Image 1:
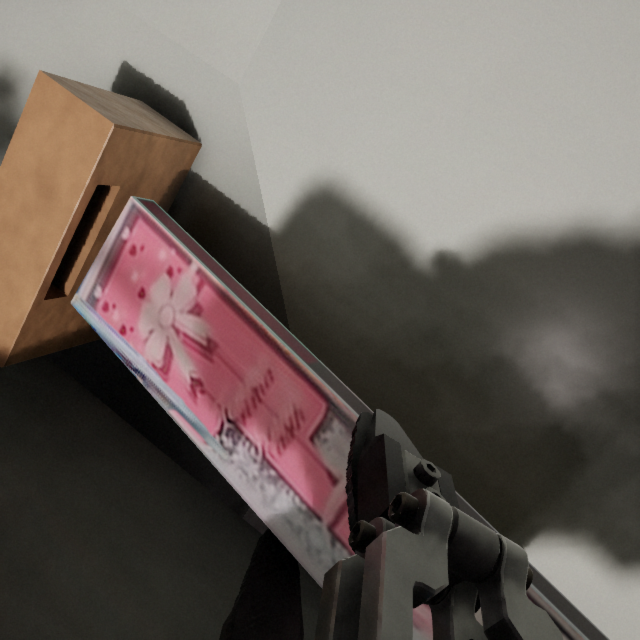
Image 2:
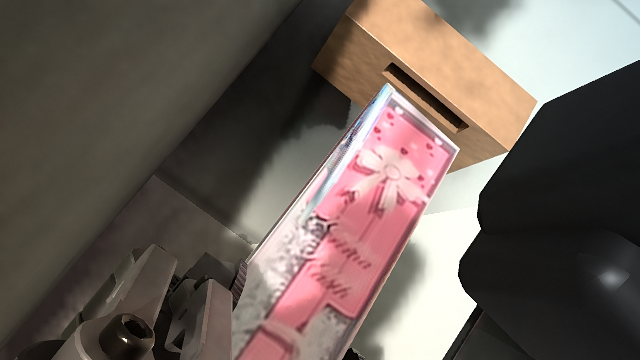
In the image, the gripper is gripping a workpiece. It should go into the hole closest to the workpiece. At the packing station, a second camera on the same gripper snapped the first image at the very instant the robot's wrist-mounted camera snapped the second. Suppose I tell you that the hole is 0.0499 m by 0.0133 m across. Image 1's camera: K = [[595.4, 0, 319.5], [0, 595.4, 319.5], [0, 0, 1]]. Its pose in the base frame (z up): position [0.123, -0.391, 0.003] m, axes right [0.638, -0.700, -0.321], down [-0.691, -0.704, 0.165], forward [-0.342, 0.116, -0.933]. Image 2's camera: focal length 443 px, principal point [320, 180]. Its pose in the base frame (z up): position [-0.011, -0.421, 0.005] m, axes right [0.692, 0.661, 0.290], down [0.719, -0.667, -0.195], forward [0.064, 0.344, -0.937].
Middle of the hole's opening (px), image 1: [81, 243]
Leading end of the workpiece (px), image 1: [110, 251]
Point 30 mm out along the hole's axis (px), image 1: [141, 290]
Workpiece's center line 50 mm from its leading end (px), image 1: [196, 341]
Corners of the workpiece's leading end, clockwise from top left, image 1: [130, 194], [153, 199], [93, 302], [69, 302]
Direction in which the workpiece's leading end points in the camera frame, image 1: [-0.69, -0.65, 0.31]
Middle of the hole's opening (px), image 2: [424, 99]
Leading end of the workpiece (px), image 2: [417, 120]
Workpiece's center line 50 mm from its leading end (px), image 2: [370, 191]
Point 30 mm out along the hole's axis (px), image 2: [395, 144]
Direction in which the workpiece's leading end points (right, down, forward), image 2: [0.53, -0.69, 0.49]
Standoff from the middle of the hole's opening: 10.5 mm
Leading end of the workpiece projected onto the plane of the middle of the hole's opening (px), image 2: [427, 105]
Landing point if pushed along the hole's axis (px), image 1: [90, 235]
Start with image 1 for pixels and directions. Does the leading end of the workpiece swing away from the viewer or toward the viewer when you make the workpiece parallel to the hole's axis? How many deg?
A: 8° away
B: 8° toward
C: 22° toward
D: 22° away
B
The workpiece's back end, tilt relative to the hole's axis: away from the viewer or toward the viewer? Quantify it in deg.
Toward, 8°
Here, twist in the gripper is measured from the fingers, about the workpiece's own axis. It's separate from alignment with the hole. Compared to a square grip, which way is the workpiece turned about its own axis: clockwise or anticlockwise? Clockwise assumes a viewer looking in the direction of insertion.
Clockwise
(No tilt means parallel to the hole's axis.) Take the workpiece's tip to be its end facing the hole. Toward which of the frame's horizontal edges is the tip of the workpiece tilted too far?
Toward the top edge
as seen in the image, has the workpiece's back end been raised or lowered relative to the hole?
it's been lowered.
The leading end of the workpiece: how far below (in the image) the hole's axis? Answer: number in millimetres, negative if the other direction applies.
-4.3
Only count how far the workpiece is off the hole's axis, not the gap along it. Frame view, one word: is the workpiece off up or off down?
up
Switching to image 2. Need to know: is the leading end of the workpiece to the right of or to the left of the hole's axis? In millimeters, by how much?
Right, 2.8 mm
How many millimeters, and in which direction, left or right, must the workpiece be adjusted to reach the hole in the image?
2.8 mm, left
